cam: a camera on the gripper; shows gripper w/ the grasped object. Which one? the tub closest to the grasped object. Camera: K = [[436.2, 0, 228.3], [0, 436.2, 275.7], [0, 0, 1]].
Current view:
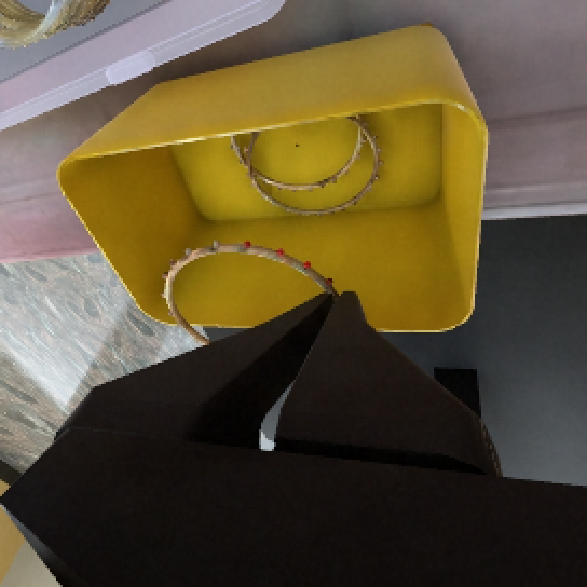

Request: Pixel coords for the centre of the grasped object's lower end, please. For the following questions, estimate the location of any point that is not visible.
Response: [253, 310]

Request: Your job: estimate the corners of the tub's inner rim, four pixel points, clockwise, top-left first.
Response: [48, 163], [485, 91], [466, 330], [150, 321]

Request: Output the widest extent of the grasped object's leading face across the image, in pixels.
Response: 195 px

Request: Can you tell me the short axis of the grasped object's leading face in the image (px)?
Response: 118 px

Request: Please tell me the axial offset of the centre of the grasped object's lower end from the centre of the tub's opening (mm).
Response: 22.5 mm

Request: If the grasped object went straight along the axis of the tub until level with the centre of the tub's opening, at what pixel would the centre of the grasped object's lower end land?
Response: [269, 259]

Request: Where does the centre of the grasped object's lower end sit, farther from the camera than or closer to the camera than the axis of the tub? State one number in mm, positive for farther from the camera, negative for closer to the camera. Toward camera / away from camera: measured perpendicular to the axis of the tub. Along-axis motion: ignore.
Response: 3.7

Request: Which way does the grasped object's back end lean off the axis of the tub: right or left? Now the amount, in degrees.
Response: 0°

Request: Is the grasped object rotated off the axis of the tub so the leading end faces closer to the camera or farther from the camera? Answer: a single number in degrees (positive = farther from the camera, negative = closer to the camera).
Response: -1

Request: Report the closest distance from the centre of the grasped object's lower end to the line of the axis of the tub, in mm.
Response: 6.2 mm
